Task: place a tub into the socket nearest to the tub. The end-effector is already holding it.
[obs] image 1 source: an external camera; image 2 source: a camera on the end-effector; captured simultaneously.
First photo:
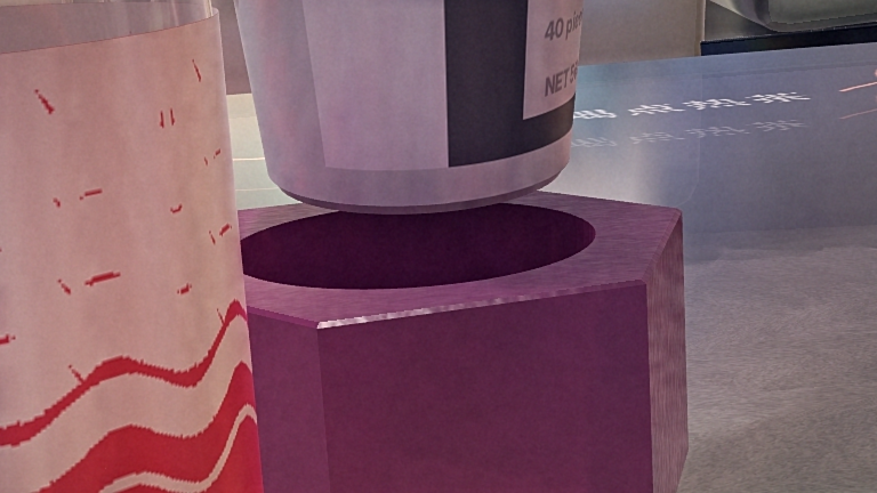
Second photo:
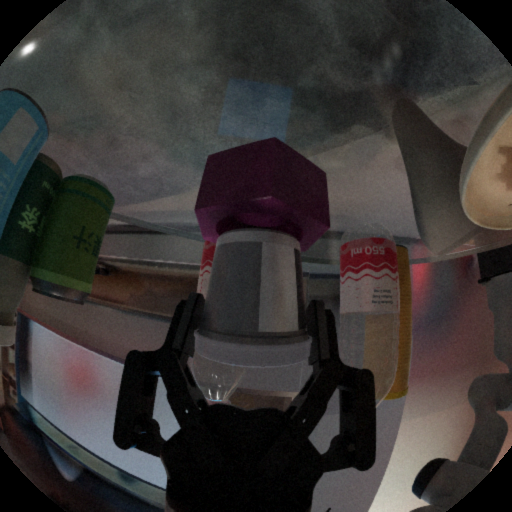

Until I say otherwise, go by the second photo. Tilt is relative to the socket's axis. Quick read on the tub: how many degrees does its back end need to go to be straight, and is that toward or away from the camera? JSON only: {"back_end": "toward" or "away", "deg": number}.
{"back_end": "toward", "deg": 5}
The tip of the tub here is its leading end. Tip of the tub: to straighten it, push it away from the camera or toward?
Away
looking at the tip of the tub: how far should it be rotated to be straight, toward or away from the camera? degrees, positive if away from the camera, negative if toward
+5°
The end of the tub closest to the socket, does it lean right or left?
It leans left.
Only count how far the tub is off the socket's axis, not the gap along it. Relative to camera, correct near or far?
Far
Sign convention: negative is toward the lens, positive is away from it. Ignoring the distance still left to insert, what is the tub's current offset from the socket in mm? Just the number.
-12
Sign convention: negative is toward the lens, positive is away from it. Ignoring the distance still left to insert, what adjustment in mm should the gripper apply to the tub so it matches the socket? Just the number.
12
